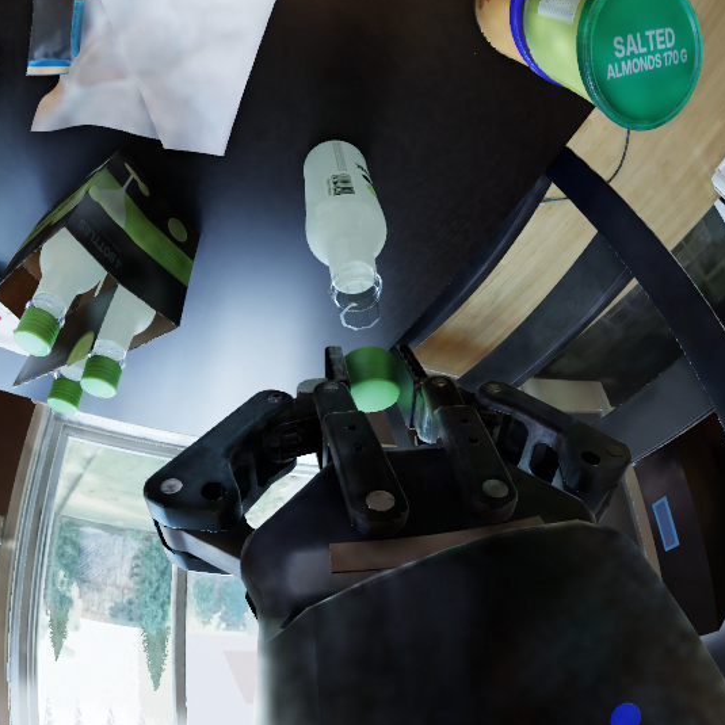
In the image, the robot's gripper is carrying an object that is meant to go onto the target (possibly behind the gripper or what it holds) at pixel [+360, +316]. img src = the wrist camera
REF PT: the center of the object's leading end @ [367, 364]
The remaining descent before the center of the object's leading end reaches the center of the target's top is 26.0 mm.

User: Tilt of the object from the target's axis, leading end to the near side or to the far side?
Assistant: Far side
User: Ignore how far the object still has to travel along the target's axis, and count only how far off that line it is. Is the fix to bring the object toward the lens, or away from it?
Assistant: Toward the lens, 3 mm.
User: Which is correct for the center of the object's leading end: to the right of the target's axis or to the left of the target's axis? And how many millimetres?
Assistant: Left, 1 mm
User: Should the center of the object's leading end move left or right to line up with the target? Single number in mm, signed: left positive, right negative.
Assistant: -1
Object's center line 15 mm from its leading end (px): [371, 392]
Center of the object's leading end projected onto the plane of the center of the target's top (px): [360, 320]
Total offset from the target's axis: 3 mm
